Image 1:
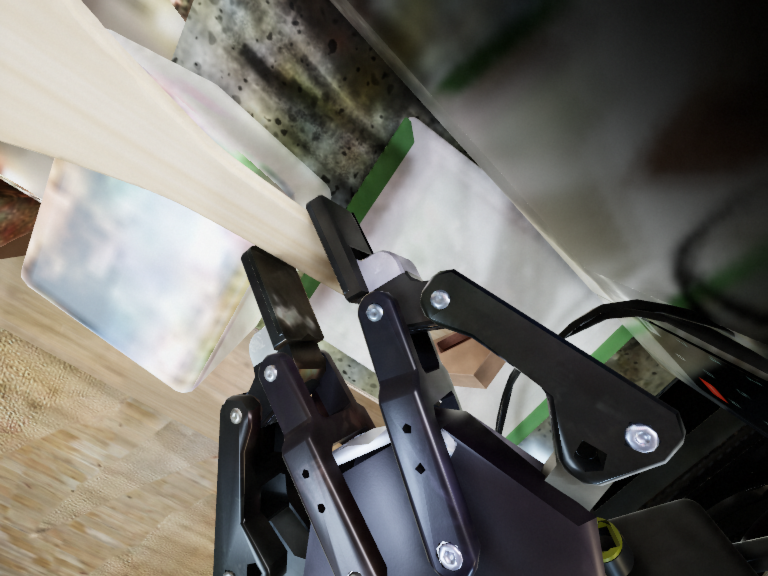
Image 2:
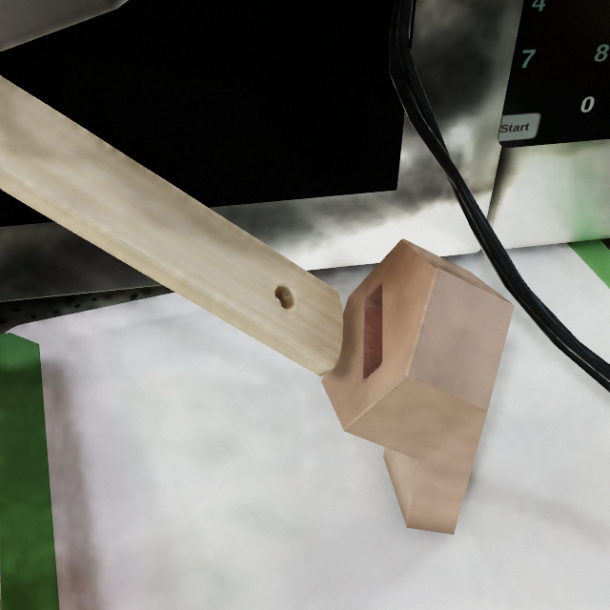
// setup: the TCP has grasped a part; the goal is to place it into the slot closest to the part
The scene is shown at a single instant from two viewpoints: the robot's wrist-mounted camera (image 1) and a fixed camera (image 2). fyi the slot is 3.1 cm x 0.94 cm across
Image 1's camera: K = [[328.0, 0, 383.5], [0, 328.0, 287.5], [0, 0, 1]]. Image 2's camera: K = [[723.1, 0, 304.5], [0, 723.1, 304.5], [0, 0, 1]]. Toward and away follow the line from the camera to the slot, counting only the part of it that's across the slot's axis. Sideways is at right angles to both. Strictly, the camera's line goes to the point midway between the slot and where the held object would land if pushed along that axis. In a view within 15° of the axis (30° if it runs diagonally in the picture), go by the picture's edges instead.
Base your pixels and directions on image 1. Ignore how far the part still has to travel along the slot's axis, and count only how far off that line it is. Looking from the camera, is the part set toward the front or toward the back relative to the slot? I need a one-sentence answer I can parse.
It is set toward the back.
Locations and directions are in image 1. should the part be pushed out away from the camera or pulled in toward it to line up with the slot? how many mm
pulled in toward the camera, 4.8 mm
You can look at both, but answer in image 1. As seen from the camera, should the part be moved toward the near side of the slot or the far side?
near
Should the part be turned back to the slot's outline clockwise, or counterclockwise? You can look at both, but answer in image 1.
counterclockwise
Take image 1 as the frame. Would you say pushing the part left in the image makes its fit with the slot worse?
Yes
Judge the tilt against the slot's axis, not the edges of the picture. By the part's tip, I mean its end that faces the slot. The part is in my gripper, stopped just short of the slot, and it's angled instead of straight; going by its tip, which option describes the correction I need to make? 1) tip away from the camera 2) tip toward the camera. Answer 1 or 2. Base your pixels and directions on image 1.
2
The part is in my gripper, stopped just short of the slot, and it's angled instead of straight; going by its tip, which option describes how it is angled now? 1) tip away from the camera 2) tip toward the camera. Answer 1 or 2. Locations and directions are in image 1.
1
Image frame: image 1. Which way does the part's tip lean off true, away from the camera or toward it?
Away
